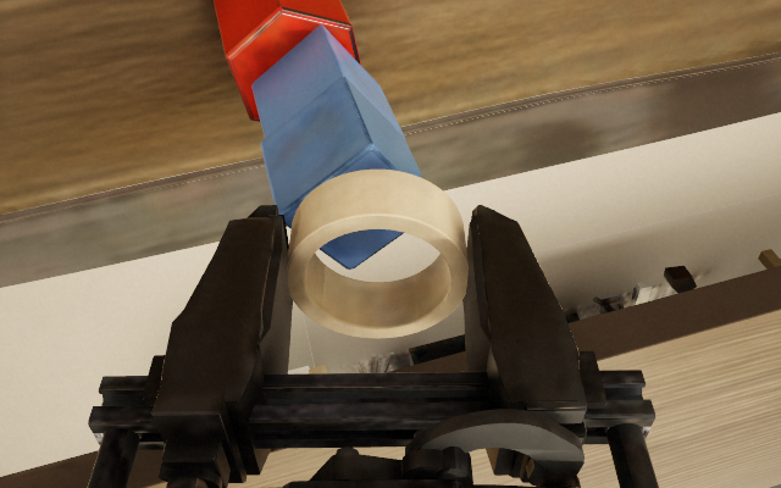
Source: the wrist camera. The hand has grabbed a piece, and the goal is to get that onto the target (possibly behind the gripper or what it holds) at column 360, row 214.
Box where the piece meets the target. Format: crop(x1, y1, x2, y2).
crop(190, 0, 520, 330)
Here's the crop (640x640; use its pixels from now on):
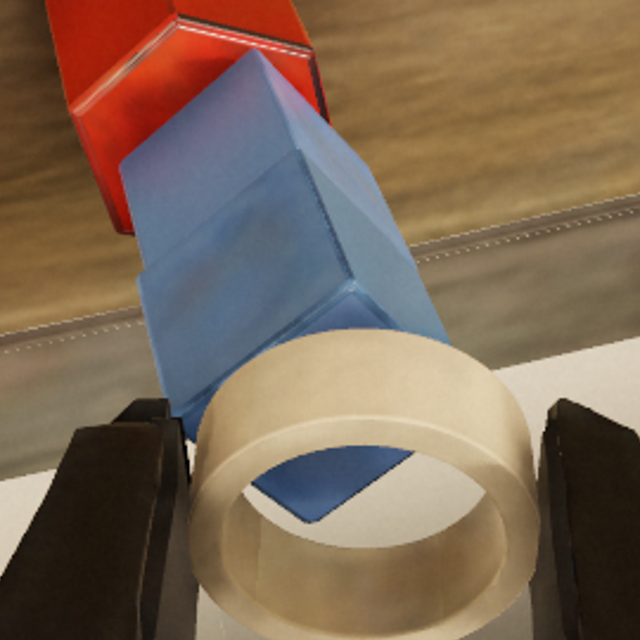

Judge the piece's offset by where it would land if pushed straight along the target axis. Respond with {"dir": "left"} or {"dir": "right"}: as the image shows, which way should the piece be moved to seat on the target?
{"dir": "left"}

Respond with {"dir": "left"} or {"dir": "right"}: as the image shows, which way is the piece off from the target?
{"dir": "right"}

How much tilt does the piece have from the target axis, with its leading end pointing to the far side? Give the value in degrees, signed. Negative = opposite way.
+5

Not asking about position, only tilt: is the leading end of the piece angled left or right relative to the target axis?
right

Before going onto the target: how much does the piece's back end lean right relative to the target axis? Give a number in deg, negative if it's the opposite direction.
-14

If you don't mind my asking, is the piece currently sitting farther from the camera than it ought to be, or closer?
farther

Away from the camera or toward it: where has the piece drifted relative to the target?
Away from it
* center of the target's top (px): [330, 417]
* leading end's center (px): [364, 457]
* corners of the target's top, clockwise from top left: [162, 426], [354, 280], [486, 408], [310, 532]
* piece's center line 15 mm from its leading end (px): [363, 548]
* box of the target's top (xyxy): [162, 280, 486, 532]
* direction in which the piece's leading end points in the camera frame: [-0.01, -0.70, 0.71]
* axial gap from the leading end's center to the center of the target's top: 8 mm
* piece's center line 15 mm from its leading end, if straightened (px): [397, 546]
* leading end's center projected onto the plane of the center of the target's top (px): [348, 415]
